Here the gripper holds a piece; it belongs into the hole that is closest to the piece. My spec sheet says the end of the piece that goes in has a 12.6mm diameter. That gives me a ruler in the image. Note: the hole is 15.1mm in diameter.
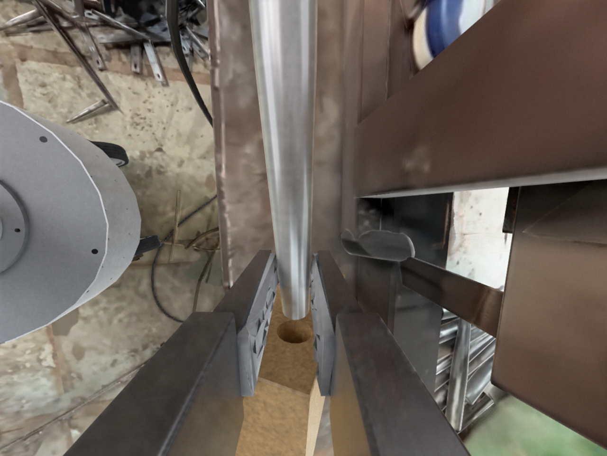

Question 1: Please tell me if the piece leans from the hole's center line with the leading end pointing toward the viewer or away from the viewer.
away
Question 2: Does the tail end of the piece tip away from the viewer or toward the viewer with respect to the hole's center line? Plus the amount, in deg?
17° toward
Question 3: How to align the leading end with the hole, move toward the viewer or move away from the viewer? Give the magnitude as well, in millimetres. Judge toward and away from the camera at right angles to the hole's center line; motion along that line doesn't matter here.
0.5 mm away
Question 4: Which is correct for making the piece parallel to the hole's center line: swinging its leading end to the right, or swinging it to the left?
left
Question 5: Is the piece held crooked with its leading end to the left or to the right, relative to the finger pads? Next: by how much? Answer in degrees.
2° right
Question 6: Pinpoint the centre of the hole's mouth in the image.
[294, 330]
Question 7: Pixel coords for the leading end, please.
[296, 311]
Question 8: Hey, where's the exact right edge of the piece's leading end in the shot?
[309, 311]
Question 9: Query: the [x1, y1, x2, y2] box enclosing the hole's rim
[276, 320, 312, 343]
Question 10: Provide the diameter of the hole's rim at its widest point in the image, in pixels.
36
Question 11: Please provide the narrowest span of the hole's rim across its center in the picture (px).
23
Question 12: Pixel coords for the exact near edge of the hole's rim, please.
[293, 343]
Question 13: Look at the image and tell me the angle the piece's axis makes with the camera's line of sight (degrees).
43
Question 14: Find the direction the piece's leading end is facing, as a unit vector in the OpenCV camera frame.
[0.02, 0.92, 0.40]
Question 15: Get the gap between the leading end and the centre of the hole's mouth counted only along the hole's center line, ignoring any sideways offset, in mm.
9.1
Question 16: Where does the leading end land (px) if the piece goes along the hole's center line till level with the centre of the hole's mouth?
[294, 331]
